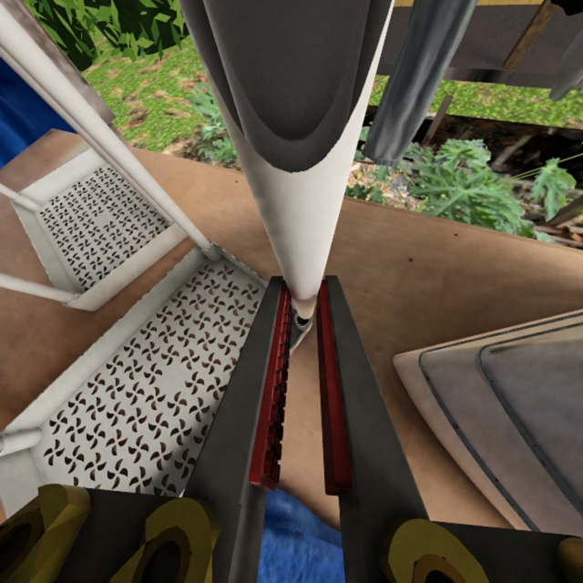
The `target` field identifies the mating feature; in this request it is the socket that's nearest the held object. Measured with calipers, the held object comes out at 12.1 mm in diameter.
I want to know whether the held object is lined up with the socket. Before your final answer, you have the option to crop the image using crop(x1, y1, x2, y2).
crop(250, 250, 350, 350)
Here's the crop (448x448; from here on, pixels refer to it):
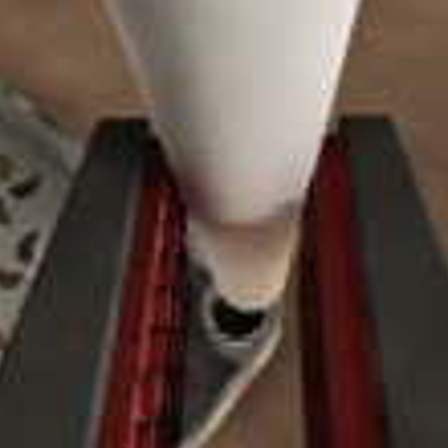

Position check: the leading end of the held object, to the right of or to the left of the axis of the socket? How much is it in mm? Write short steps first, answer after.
Bottom at x=250, y=276, socket at x=236, y=308
Gap along the axis ≈ 34.2 mm
Pushed straight in, it lands at x=255, y=315
Its miss has a component of 18.6 px to the right
Scale that way ≈ 4.63 px/mm
Offset = 18.6 / 4.63 = 4.0 mm
So: right, 4.0 mm

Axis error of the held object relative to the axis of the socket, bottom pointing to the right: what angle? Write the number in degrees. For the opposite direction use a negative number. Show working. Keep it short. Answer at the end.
Bottom at x=250, y=276
50 mm back along its center line: x=246, y=218
If it were straight, that would be at x=236, y=172
The difference has a component of 9.1 px to the right
At about 8.49 px/mm, that's 9.1 / 8.49 = 1.1 mm
Its rear end leans asin(1.1 / 50) = 1° that way, so its bottom points to the left
So: -1

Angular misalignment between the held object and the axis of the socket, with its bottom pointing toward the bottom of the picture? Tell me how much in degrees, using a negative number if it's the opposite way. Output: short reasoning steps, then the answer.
Bottom at x=250, y=276
50 mm back along its center line: x=246, y=218
If it were straight, that would be at x=236, y=172
The difference has a component of 45.9 px toward the bottom of the picture
At about 7.96 px/mm, that's 45.9 / 7.96 = 5.8 mm
Its rear end leans asin(5.8 / 50) = 7° that way, so its bottom points toward the top of the picture
So: -7
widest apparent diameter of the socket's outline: 57 px
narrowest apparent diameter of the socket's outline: 56 px
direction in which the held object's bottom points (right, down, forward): [0.08, 0.24, 0.97]
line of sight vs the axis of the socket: 12°
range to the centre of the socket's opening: 17.8 cm
